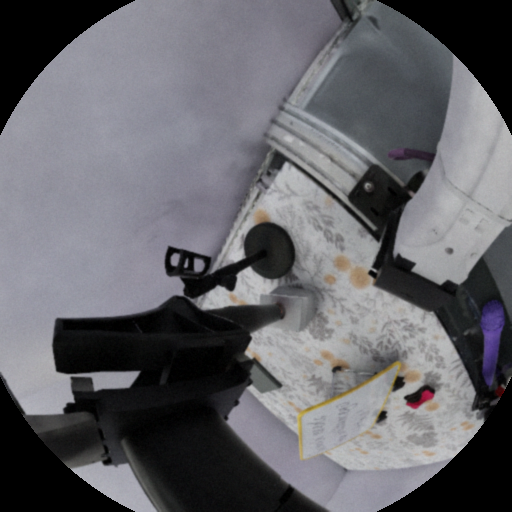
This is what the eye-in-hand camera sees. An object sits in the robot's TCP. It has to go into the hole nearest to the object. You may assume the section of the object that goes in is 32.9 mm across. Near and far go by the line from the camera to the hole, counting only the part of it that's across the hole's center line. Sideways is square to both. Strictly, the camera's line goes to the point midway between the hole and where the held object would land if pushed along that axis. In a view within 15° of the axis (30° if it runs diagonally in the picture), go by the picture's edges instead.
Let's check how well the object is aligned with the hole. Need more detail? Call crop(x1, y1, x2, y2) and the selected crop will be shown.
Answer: crop(220, 280, 320, 380)
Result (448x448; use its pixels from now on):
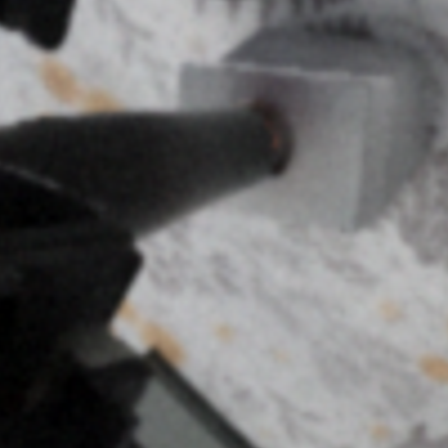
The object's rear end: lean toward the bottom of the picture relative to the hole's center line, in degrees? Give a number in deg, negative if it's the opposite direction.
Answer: 0
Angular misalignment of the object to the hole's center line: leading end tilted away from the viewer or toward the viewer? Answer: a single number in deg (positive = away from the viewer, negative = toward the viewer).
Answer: -1
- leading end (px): (246, 145)
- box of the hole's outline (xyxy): [213, 98, 293, 184]
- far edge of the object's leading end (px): (217, 153)
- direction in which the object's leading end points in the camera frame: [0.51, 0.14, 0.85]
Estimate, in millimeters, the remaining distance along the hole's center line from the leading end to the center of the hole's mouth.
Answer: Hard to tell at this size: about 0 to 24 mm. A closer look would help.
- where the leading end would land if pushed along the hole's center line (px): (249, 145)
